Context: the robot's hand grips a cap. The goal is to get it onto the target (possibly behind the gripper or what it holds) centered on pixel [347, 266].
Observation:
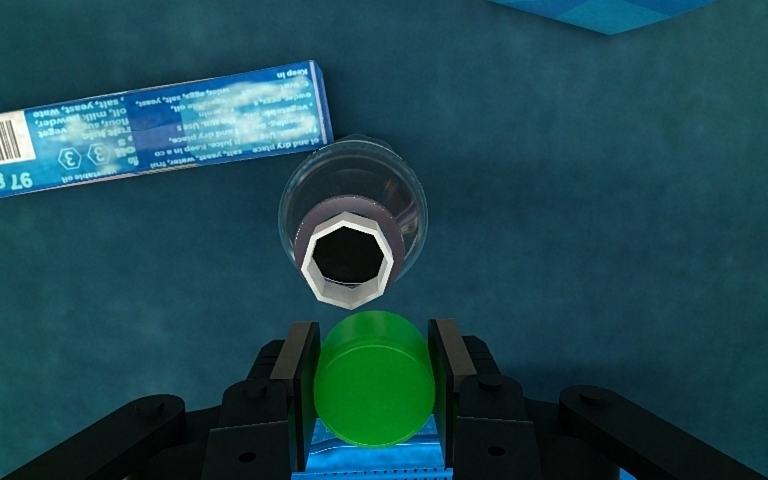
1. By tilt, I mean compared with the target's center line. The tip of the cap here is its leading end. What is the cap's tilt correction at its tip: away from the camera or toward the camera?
The tip needs 2° away from the camera.

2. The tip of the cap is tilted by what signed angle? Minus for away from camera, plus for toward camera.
+2°

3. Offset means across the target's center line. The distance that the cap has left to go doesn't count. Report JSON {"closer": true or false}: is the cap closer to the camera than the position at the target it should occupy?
{"closer": false}

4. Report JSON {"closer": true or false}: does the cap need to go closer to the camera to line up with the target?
{"closer": true}

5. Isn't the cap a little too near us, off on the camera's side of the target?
No

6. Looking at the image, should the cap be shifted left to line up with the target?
Yes

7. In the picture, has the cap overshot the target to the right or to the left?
It has overshot to the right.
